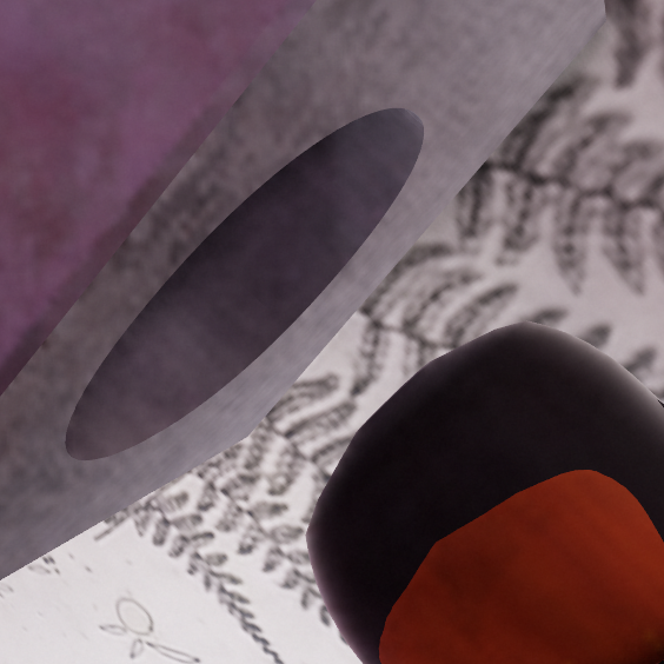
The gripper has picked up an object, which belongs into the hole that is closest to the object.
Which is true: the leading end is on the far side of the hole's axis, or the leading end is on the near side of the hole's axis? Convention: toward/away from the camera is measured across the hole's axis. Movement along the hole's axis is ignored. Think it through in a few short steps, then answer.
Leading end at (394, 397), hole at (266, 285)
Gap along the axis ≈ 9.6 mm
Pushed straight in, it lands at (274, 287)
Its miss has a component of 7.0 px to the far side
Scale that way ≈ 4.19 px/mm
Offset = 7.0 / 4.19 = 1.7 mm
=> far side
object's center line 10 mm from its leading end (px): (512, 518)
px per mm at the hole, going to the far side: 4.3
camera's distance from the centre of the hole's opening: 5.2 cm
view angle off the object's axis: 87 deg
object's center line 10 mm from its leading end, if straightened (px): (519, 511)
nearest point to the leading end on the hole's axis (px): (390, 398)
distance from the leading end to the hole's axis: 1.7 mm
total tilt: 3 deg
